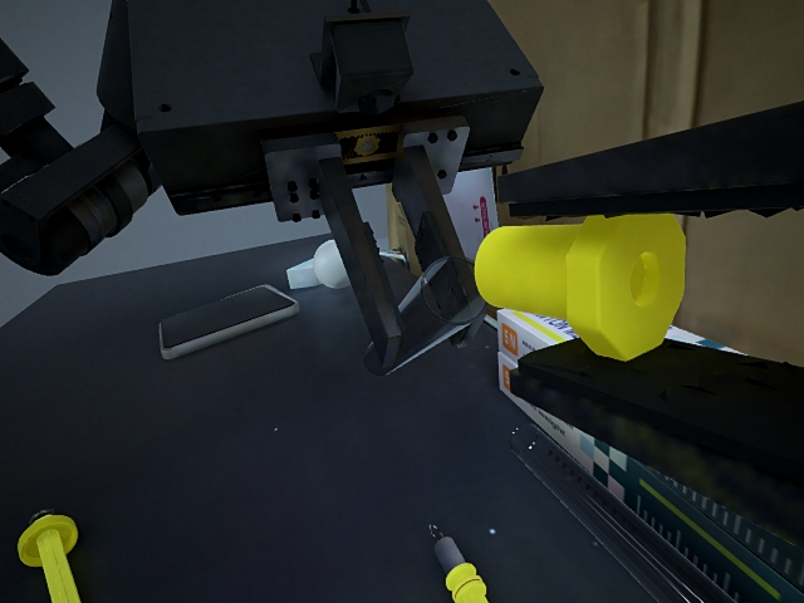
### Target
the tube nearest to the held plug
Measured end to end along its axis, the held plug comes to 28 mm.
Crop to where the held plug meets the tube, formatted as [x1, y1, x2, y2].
[400, 80, 730, 410]
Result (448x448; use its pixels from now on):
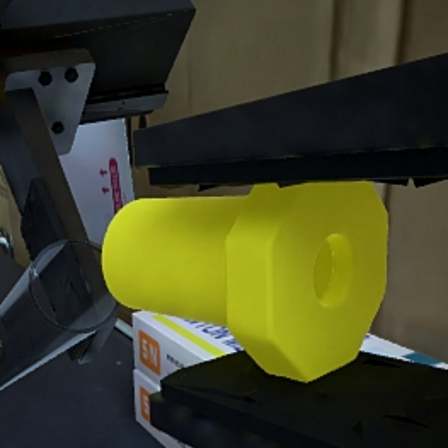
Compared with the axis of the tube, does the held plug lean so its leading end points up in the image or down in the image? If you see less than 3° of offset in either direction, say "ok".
up
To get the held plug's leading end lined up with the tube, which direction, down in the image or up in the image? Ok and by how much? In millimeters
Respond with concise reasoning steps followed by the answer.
Leading end at [140, 254], tube at [76, 285]
Gap along the axis ≈ 28.3 mm
Pushed straight in, it lands at [81, 301]
Its miss has a component of 16.4 px down in the image
Scale that way ≈ 5.06 px/mm
Offset = 16.4 / 5.06 = 3.2 mm
Answer: up, 3.2 mm
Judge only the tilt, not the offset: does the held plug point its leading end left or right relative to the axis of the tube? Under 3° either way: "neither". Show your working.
Leading end at [140, 254]
20 mm back along its center line: [263, 264]
If it were straight, that would be at [209, 198]
The difference has a component of 62.3 px right
At about 7.81 px/mm, that's 62.3 / 7.81 = 8.0 mm
Its rear end leans asin(8.0 / 20) = 24° that way, so its leading end points left
Answer: left
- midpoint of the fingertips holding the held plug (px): [223, 268]
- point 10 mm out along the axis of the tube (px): [93, 269]
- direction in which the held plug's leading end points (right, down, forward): [-0.55, -0.13, 0.83]
